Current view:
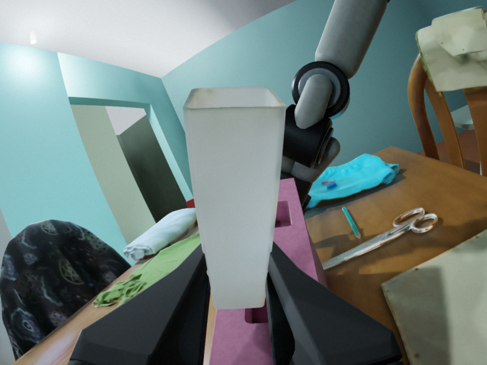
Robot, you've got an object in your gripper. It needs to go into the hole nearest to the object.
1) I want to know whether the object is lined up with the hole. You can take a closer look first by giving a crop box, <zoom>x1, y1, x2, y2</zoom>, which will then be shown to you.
<zoom>100, 60, 380, 340</zoom>
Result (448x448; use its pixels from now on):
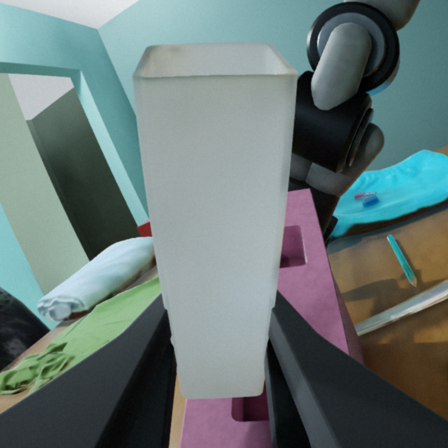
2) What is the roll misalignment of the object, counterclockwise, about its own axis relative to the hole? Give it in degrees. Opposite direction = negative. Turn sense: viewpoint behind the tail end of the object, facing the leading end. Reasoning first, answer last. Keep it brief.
Across its leading end, its midline runs from (180, 366) to (258, 361)
Matched to the hole, that would run from (181, 362) to (258, 365)
So it's rolled about 7° counterclockwise
Final answer: 7
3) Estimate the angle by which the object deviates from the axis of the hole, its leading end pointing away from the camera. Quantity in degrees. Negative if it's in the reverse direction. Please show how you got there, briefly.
If it were straight, the object would be seen about 38° from end-on
It's seen about 32° from end-on
Its tail end leans 38 - 32 = 6° toward the camera, so its leading end points away from the camera
Final answer: 6
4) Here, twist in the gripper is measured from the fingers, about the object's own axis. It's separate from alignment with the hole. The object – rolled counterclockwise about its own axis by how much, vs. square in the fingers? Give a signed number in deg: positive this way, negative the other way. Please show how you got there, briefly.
Across its leading end, its midline runs from (180, 366) to (258, 361)
Square in the fingers, that would run from (180, 364) to (258, 364)
So it's rolled about 4° counterclockwise
Final answer: 4
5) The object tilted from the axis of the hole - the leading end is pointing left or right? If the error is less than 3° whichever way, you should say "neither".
Left
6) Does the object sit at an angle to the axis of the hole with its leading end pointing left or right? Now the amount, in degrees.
Left, 10°
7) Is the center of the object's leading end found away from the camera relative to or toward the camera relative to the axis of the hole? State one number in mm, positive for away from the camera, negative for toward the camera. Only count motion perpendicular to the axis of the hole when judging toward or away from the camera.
7.7
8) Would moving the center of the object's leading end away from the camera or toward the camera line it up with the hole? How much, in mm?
Toward, 7.7 mm
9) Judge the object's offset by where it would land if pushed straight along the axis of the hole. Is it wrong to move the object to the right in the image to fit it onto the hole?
No
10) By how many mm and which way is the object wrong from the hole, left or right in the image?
18.4 mm left
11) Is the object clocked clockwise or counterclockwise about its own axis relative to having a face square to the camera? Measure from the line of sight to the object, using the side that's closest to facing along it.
Counterclockwise
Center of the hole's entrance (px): (278, 379)
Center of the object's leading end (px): (219, 364)
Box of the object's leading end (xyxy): [180, 330, 264, 401]
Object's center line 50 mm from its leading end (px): (216, 263)
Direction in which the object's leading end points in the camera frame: [0.00, 0.83, 0.56]
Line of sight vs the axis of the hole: 34°
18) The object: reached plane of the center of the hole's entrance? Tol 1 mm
No
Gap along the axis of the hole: 8.2 mm
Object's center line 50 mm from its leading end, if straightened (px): (180, 256)
